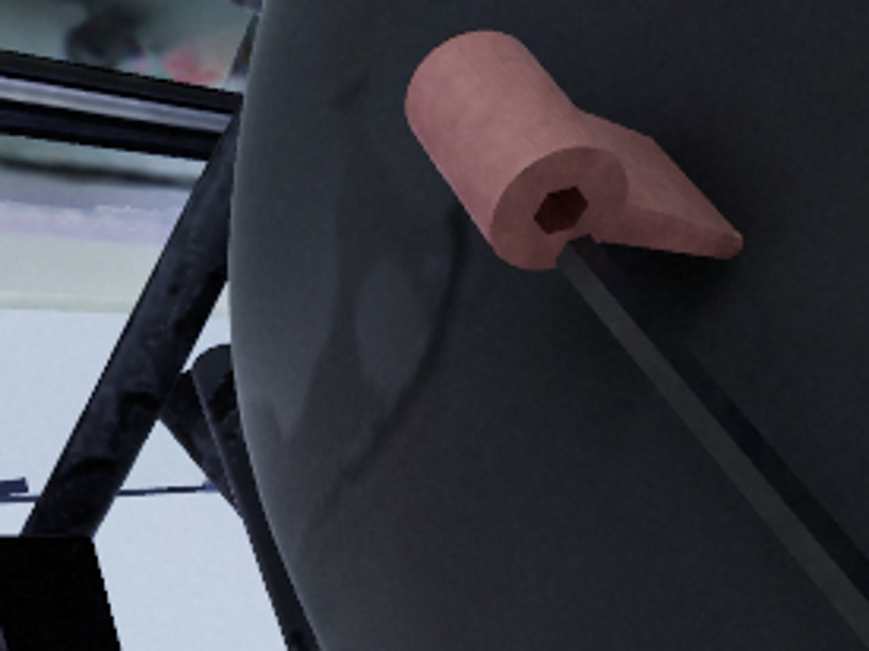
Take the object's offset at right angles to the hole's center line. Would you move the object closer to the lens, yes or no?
Yes
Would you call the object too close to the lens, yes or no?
No
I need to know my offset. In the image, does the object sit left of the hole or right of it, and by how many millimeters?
Left of it, 1.5 mm
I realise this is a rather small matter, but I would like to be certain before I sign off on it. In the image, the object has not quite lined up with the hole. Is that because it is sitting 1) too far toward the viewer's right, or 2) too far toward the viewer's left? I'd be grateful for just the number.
2
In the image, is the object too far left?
Yes
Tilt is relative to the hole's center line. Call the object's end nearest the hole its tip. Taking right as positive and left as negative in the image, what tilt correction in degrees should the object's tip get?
2°
